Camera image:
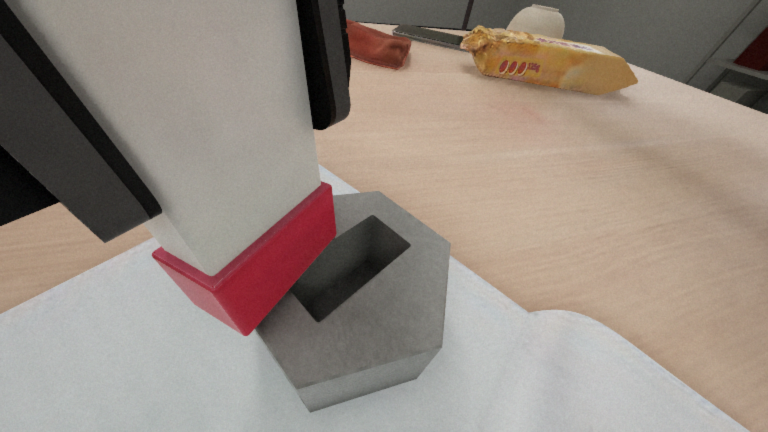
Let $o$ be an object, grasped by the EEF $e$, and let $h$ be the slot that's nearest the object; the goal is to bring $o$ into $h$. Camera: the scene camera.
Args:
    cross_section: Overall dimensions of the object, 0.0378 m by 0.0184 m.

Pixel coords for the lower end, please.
(275,265)

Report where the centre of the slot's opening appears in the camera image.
(350,259)

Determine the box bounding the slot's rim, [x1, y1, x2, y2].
[277, 214, 411, 323]

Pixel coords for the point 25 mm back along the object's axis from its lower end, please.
(249,199)

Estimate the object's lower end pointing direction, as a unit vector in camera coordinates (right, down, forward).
[-0.06, 0.73, 0.68]

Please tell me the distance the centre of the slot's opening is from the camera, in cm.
8.4 cm

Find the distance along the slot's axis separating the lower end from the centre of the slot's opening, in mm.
1.2

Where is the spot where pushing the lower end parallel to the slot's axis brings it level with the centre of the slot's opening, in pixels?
(275,267)

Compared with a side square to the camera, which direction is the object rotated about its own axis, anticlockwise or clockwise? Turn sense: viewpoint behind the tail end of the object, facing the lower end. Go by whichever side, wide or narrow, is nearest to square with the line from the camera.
Anticlockwise

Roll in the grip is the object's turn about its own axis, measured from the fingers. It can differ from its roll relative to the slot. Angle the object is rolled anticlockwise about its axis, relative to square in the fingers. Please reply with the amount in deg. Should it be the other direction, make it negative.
5.7

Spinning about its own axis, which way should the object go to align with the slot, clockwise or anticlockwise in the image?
It should go clockwise.

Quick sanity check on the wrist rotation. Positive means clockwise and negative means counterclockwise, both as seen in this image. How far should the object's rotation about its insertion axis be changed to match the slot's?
17.5°

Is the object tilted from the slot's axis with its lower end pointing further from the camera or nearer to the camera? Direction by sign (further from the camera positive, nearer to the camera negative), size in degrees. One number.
-3.6

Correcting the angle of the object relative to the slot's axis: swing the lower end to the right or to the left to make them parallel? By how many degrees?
2.3° left

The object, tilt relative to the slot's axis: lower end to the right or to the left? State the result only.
Right

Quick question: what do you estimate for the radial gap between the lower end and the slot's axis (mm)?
22.0
